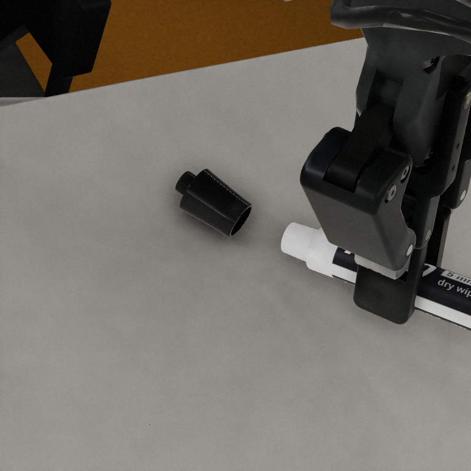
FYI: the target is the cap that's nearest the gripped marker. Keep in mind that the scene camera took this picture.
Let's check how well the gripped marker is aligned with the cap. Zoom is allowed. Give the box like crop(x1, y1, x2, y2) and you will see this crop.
crop(200, 150, 400, 350)
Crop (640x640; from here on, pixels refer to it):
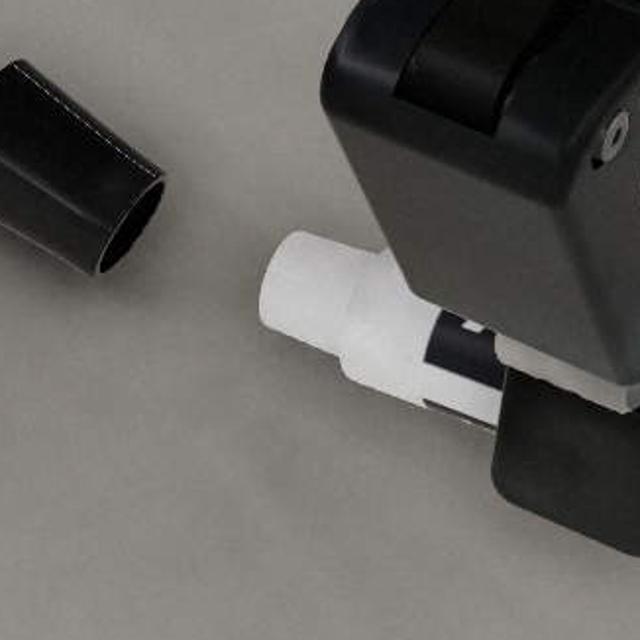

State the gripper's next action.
Swing the gripped marker's tail end 13° toward the bottom of the picture and 15° away from the viewer, pivoting on its leading end. Shift the gripped marker 5.3 mm toward the bottom of the picture and 0.6 mm toward the viewer. Then push it straight in.

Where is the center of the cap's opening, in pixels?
(131,227)

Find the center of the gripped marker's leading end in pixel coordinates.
(284,278)

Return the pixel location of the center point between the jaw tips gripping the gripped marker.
(622,458)

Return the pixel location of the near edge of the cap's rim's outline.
(122,221)

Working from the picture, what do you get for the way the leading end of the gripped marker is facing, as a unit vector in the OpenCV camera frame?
[-0.85, -0.32, 0.42]

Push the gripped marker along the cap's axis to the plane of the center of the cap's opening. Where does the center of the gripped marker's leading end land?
(157,191)

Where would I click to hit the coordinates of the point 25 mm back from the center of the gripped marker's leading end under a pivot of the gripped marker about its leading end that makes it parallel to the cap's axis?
(457,397)
